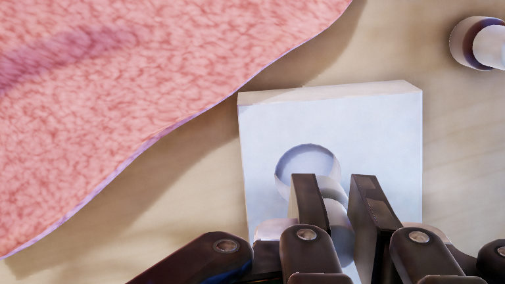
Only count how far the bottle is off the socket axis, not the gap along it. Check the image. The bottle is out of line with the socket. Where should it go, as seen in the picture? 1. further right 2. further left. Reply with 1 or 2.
2
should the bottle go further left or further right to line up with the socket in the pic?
further left
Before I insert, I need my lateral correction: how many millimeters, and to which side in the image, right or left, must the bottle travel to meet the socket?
0.7 mm, left
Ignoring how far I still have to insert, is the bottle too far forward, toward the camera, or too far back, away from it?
It's too far back.
